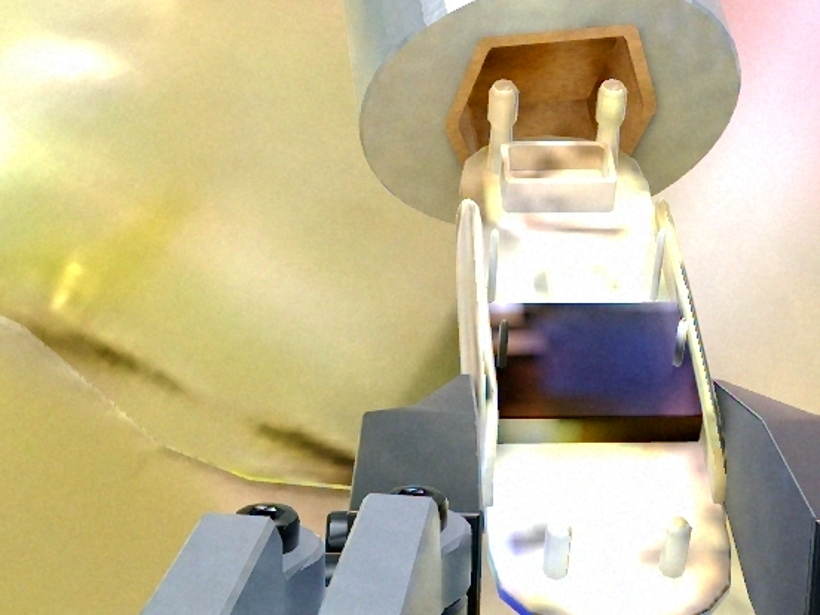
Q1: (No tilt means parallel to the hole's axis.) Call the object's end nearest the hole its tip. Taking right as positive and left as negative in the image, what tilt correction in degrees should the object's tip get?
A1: -2°
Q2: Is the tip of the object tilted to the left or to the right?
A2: The tip is tilted to the right.
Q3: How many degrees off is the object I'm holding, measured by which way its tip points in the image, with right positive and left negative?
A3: 2°
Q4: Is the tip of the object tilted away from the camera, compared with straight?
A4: Yes
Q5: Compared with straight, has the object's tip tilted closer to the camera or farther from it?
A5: Farther from the camera.
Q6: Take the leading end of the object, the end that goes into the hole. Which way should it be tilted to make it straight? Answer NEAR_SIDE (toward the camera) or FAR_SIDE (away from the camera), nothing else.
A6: NEAR_SIDE
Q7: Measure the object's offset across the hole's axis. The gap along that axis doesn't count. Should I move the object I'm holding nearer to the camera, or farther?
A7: I should move it nearer.
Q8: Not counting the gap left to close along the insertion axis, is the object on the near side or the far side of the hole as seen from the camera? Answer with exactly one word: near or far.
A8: far
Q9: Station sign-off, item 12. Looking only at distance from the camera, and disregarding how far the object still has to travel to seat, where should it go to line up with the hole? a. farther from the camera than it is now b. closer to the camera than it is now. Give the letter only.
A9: b
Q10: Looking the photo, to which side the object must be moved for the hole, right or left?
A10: Right
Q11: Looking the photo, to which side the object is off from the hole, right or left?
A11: Left
